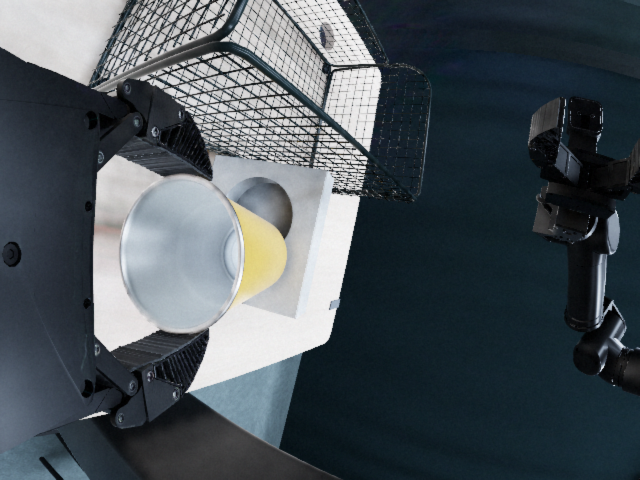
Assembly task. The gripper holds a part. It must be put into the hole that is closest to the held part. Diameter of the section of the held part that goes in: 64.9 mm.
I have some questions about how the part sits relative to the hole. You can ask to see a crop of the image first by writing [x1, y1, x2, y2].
[100, 90, 400, 390]
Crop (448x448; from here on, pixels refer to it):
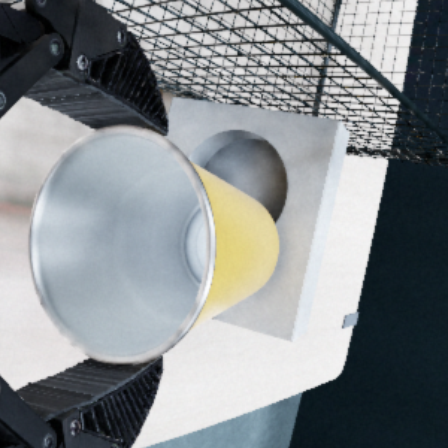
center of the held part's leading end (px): [229, 245]
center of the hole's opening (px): [230, 187]
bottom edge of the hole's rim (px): [221, 246]
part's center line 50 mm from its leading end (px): [187, 245]
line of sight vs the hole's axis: 24°
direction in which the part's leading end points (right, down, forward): [0.20, 0.05, 0.98]
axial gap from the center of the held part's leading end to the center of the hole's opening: 3 mm
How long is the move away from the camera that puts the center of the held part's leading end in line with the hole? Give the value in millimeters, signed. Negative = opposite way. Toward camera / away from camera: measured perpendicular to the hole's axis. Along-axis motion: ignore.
6
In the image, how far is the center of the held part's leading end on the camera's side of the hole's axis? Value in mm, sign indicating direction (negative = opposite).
6
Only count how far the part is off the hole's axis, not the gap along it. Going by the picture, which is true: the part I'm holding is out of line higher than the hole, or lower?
lower
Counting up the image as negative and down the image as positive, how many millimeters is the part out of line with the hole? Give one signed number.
+33 mm
